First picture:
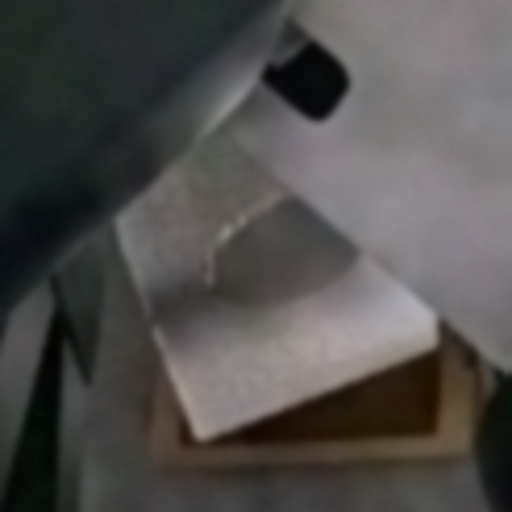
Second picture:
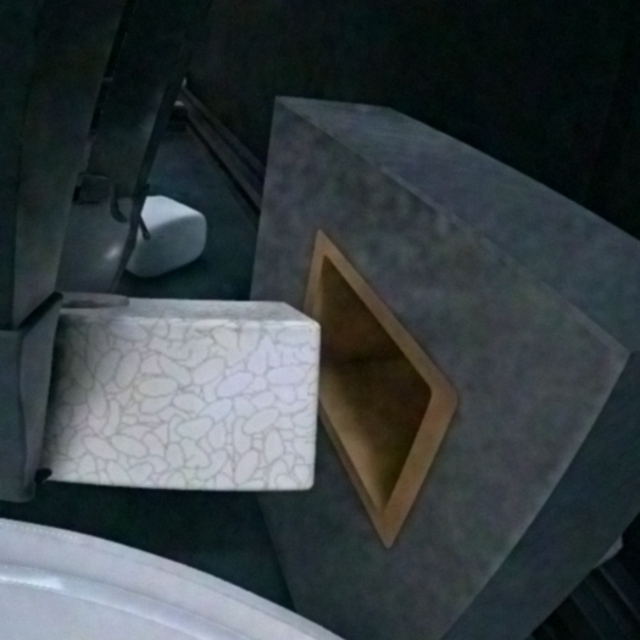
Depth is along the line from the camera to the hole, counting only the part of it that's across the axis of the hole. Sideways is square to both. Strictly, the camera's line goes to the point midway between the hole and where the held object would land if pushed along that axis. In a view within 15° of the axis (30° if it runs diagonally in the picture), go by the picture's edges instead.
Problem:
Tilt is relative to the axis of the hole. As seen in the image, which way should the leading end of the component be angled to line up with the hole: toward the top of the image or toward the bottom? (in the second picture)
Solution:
top
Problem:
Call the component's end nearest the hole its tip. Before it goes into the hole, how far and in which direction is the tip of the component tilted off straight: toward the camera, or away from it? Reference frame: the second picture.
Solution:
11° toward the camera
